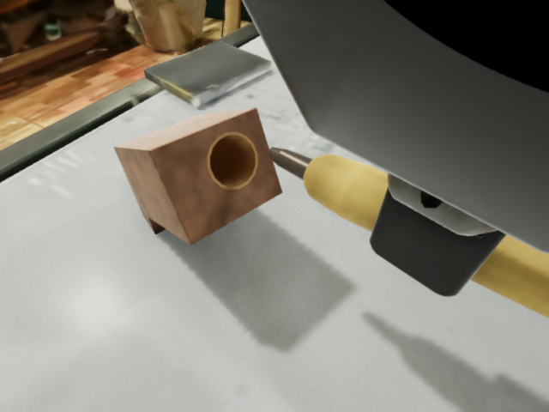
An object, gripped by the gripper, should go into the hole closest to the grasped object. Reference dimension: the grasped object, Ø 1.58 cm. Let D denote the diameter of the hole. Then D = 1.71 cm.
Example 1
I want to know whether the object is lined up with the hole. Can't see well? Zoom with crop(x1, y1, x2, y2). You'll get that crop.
crop(140, 50, 420, 330)
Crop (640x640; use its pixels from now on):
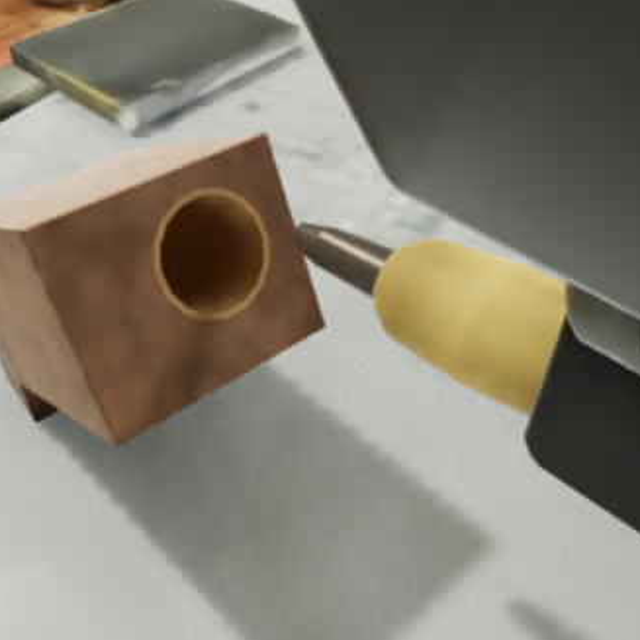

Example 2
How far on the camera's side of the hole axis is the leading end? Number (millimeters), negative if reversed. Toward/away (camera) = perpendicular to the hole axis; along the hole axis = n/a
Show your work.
Leading end at (299, 234), hole at (214, 255)
Gap along the axis ≈ 9.6 mm
Pushed straight in, it lands at (262, 232)
Its miss has a component of 46.3 px away from the camera
Scale that way ≈ 5.86 px/mm
Offset = 46.3 / 5.86 = 7.9 mm
Answer: -7.9

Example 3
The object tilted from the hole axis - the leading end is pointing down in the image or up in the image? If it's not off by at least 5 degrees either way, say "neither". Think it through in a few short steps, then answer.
Leading end at (299, 234)
30 mm back along its center line: (482, 320)
If it were straight, that would be at (456, 244)
The difference has a component of 75.6 px down in the image
At about 8.8 px/mm, that's 75.6 / 8.8 = 8.6 mm
Its rear end leans asin(8.6 / 30) = 17° that way, so its leading end points up in the image
Answer: up

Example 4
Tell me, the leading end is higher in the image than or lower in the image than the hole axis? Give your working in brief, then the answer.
Leading end at (299, 234), hole at (214, 255)
Gap along the axis ≈ 9.6 mm
Pushed straight in, it lands at (262, 232)
Its miss has a component of 27.0 px up in the image
Scale that way ≈ 6.86 px/mm
Offset = 27.0 / 6.86 = 3.9 mm
Answer: higher

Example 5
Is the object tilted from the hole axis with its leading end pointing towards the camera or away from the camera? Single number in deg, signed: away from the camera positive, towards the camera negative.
-18

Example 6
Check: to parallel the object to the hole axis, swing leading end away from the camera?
yes
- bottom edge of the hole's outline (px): (210, 314)
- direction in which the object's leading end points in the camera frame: [-0.74, -0.43, 0.52]
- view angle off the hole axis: 29 degrees
